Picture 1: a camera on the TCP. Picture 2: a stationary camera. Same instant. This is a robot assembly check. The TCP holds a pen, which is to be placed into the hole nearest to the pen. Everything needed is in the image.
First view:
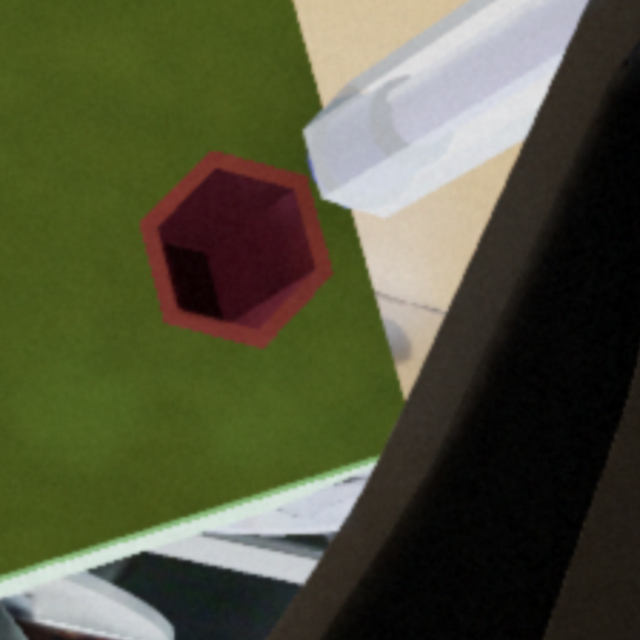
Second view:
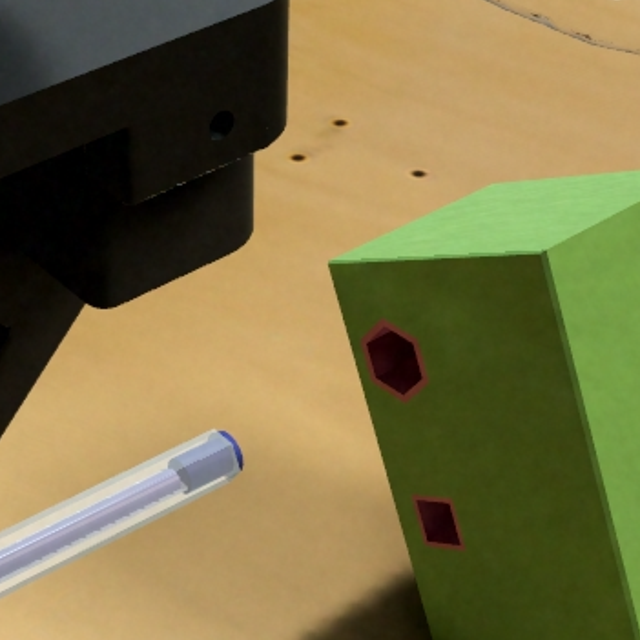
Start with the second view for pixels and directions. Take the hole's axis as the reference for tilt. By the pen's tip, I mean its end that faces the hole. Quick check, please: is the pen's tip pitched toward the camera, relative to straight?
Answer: Yes

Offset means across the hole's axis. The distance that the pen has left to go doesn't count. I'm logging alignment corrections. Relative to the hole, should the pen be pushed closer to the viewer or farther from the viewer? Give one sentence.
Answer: It should be pushed farther from the viewer.

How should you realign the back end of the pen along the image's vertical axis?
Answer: Tilt it down

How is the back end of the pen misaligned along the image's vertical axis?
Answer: Tilted up
